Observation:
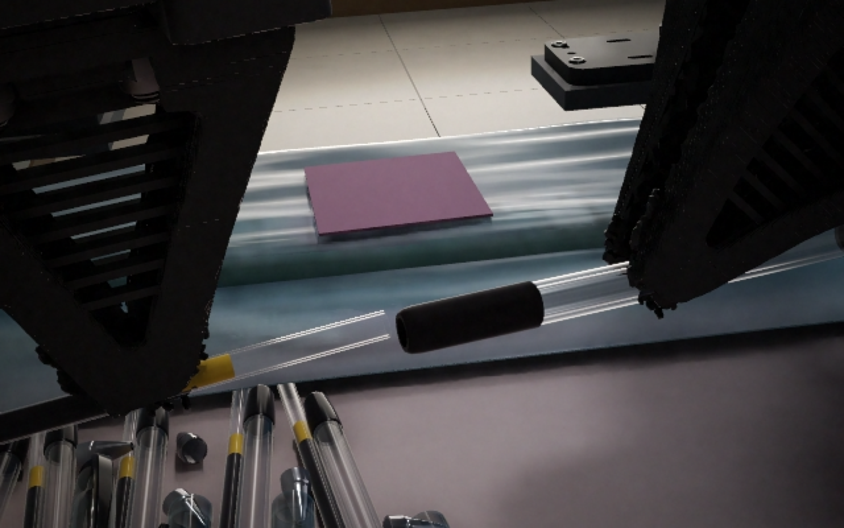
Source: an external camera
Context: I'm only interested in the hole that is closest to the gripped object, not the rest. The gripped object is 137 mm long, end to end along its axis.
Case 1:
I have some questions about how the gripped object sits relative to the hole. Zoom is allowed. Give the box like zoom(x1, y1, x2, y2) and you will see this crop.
zoom(260, 230, 450, 420)
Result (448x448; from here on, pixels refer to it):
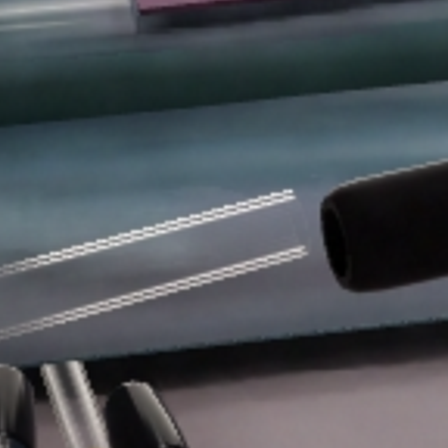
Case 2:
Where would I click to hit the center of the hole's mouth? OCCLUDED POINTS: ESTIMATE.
(337, 242)
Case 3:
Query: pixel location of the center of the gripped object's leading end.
(298, 222)
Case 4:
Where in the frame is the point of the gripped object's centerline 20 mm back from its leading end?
(66, 285)
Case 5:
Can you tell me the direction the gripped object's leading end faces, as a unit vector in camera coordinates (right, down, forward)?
[0.93, -0.24, 0.27]
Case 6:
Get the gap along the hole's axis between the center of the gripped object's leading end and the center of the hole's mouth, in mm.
2.4 mm
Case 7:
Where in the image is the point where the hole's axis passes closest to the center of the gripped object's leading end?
(310, 249)
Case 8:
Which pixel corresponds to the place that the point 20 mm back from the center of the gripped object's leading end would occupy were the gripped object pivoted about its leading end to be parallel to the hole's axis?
(66, 284)
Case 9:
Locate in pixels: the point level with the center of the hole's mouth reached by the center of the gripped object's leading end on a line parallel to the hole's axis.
(325, 215)
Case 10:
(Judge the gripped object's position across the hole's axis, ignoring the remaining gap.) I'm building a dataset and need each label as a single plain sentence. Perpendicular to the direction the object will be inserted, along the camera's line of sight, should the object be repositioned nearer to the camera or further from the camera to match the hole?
It should be repositioned nearer to the camera.
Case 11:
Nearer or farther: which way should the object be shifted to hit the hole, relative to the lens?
Nearer
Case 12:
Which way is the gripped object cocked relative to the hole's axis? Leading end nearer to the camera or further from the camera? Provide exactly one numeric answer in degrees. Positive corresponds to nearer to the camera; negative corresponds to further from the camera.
0
